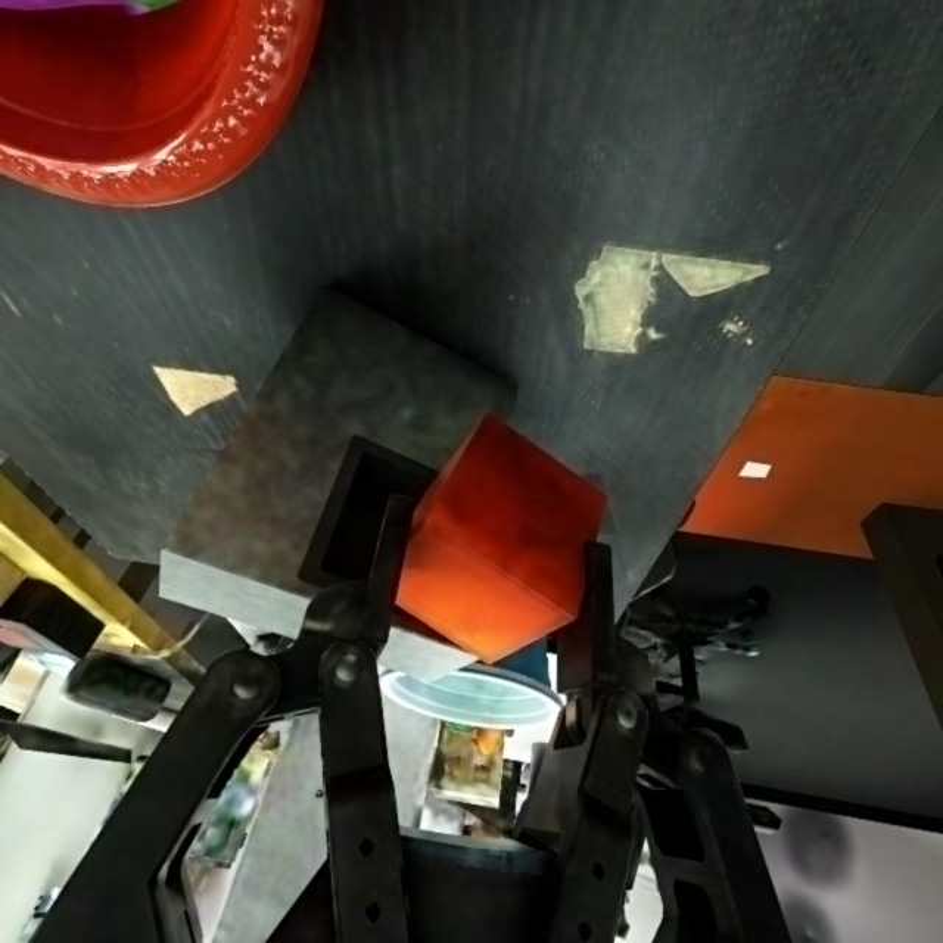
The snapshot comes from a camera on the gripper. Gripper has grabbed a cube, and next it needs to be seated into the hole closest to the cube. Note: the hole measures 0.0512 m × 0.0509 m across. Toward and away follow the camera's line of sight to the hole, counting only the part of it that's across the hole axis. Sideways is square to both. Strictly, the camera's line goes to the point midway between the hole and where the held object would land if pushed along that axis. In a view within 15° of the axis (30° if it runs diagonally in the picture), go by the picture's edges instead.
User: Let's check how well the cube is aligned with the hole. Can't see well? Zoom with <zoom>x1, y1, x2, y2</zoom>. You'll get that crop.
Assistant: <zoom>250, 390, 690, 830</zoom>
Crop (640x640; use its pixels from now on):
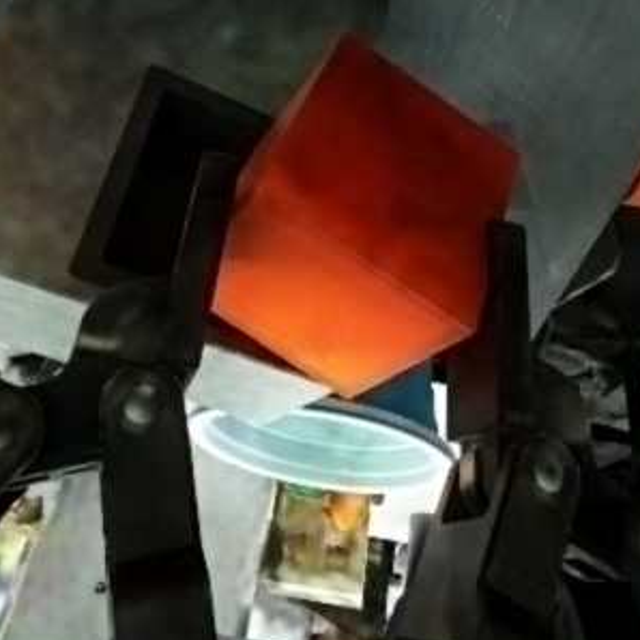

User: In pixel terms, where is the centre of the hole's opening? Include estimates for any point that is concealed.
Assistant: (232, 205)

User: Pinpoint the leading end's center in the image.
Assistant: (299, 262)

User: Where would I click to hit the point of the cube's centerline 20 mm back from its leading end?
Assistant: (339, 227)

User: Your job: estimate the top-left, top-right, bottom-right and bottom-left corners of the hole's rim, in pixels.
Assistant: (164, 87), (335, 162), (306, 335), (98, 260)

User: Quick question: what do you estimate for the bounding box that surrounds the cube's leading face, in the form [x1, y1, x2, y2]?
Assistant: [168, 142, 405, 402]

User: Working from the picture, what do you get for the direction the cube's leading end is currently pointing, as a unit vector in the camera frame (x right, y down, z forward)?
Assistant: [-0.46, 0.52, 0.72]

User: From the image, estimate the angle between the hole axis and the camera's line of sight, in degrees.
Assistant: 34 degrees

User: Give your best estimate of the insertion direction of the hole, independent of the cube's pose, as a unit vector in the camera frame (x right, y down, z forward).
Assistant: [-0.47, 0.50, 0.73]

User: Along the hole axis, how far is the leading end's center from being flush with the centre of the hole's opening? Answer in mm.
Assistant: 7 mm

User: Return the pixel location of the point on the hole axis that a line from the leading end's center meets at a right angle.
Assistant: (242, 193)

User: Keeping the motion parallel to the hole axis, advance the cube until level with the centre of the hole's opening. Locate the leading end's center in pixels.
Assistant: (287, 272)

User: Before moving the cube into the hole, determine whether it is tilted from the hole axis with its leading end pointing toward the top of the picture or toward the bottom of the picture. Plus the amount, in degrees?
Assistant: down, 1 degree

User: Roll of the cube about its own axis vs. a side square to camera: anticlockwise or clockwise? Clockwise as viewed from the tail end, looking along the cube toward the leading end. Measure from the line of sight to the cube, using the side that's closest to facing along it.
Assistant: anticlockwise

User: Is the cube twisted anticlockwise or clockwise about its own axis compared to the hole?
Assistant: clockwise

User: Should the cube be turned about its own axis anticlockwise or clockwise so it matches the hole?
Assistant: anticlockwise

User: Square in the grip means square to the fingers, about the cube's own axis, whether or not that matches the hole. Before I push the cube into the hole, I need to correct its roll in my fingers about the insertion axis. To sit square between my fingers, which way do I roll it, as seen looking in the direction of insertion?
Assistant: Counterclockwise
